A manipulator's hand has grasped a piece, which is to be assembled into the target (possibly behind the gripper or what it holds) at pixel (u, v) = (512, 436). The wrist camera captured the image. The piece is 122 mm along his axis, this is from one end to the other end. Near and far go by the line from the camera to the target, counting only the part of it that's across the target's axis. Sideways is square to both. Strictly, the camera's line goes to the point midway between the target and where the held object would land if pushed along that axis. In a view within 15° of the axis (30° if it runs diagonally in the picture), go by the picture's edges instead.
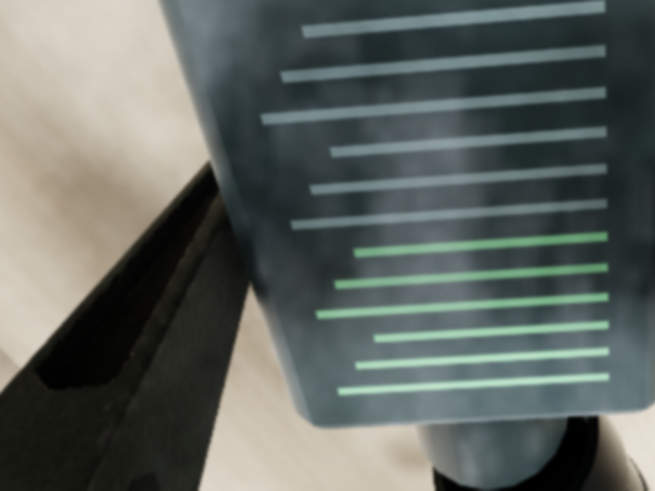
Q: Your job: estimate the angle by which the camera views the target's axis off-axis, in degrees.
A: 40
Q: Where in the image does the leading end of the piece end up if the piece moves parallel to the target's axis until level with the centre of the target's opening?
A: x=508, y=429
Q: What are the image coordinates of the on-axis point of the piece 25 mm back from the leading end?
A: x=477, y=316
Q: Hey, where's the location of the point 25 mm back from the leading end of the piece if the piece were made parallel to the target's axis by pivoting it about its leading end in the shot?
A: x=428, y=321
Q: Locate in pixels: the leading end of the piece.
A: x=489, y=403
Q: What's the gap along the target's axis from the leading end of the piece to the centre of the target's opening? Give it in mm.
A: 8.6 mm
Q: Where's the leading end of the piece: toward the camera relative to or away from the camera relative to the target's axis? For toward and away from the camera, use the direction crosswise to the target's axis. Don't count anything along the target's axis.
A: away
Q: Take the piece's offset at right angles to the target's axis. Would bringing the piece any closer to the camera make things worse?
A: No
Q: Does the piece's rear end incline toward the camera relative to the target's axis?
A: yes
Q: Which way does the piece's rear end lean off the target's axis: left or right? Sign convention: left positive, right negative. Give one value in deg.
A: -17
